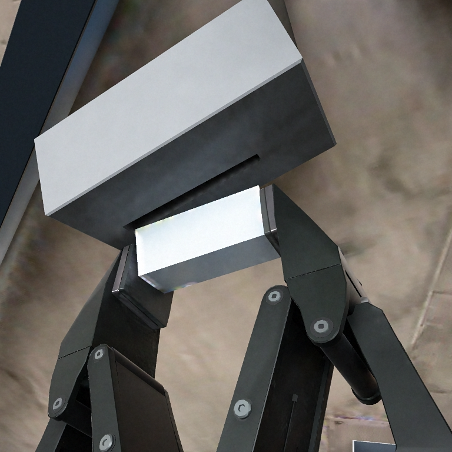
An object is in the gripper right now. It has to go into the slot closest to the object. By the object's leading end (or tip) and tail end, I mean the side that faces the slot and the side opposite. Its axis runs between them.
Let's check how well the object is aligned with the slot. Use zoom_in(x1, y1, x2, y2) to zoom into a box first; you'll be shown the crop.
zoom_in(20, 50, 300, 330)
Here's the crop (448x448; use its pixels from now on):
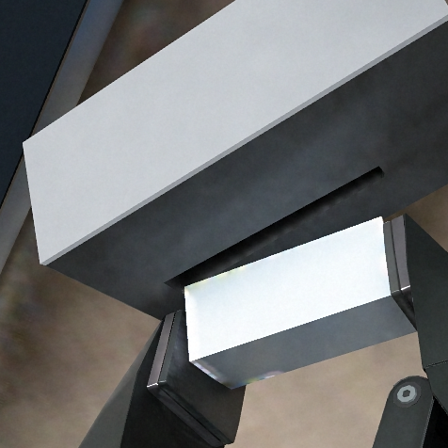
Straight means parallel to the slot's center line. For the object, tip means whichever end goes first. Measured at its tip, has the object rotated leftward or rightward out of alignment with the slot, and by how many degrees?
Rightward, 11°
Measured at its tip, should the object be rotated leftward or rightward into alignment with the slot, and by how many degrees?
Leftward, 11°
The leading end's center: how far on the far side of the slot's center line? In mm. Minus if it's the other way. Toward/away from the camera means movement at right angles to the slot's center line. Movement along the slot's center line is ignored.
1.5
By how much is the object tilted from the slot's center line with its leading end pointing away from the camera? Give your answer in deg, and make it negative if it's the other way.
2
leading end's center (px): (279, 253)
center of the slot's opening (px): (272, 230)
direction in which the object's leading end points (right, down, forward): [-0.12, -0.85, 0.51]
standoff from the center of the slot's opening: 5.1 mm
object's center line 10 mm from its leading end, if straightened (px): (292, 292)
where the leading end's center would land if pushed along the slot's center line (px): (272, 234)
